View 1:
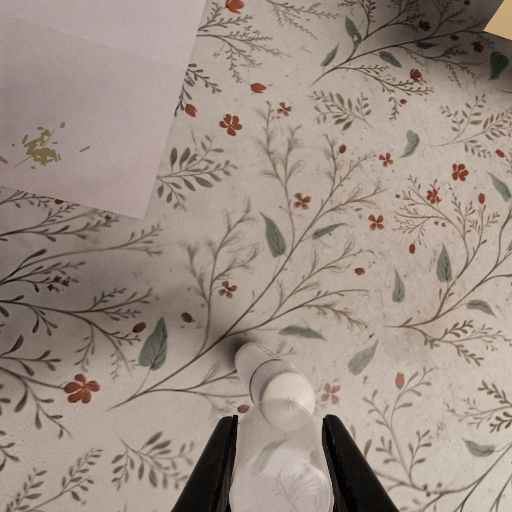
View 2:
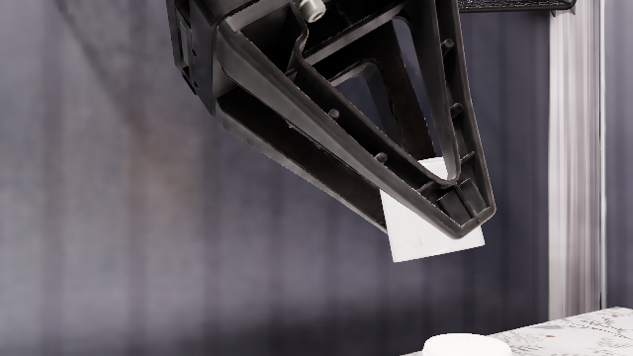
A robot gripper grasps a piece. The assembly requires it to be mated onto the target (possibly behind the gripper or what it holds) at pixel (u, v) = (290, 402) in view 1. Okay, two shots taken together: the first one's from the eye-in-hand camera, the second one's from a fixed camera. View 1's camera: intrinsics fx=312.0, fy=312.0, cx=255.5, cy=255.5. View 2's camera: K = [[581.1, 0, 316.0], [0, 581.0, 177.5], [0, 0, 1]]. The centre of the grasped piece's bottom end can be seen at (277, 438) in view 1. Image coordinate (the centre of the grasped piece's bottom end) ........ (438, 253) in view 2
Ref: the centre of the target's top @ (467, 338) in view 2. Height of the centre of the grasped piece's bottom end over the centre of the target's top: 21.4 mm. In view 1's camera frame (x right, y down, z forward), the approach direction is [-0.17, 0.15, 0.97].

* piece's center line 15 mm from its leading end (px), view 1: (279, 470)
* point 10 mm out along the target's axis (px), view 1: (297, 411)
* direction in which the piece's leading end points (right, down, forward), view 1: [0.04, 0.00, 1.00]
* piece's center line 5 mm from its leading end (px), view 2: (434, 236)
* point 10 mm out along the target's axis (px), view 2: (466, 300)
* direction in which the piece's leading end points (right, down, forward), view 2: [0.18, 0.97, -0.18]
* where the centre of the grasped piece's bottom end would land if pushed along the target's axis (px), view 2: (439, 329)
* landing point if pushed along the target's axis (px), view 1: (264, 414)
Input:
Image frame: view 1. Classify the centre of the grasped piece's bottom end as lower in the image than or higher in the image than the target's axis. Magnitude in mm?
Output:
4 mm lower
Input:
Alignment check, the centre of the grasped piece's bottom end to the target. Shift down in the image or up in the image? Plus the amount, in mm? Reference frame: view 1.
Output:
4 mm up
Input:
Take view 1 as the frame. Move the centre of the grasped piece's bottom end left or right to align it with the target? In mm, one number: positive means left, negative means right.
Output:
-10
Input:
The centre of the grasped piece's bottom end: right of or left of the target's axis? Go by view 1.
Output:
left
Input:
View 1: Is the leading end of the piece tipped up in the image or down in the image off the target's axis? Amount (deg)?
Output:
9° up
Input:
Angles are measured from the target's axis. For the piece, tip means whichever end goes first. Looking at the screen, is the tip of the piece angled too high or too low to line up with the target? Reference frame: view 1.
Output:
Too high
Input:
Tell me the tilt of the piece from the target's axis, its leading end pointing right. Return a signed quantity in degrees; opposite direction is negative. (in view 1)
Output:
12
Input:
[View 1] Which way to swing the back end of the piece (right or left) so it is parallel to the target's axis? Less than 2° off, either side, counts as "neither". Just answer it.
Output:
right
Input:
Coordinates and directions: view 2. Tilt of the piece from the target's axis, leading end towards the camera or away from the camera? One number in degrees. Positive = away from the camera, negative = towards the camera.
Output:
-8
